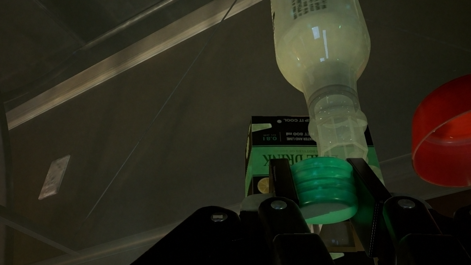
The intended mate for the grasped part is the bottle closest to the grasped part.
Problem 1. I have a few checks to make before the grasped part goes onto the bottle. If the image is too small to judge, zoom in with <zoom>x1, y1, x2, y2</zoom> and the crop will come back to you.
<zoom>240, 90, 410, 260</zoom>
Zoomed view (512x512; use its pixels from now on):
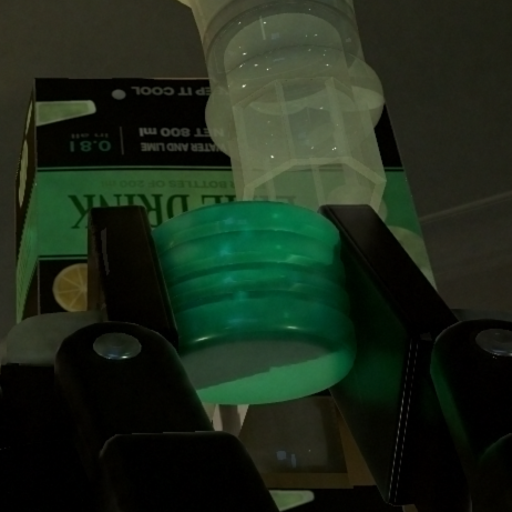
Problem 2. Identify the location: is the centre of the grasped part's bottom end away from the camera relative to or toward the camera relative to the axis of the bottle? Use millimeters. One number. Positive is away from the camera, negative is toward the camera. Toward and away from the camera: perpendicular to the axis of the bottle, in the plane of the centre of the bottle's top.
-8
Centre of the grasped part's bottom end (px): (238, 243)
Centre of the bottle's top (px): (311, 200)
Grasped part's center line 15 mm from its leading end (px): (250, 354)
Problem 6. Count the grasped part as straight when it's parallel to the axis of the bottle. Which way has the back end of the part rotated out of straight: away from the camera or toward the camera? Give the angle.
Away from the camera, 8°
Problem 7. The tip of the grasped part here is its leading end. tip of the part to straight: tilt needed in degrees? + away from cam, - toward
+8°
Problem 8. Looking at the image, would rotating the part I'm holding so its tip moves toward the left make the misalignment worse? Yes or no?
No
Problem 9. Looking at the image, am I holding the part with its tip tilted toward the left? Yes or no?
No
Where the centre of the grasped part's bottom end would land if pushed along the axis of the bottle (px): (228, 178)
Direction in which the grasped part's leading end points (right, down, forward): [0.01, -0.85, 0.52]
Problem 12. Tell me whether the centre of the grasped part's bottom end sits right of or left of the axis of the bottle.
Left
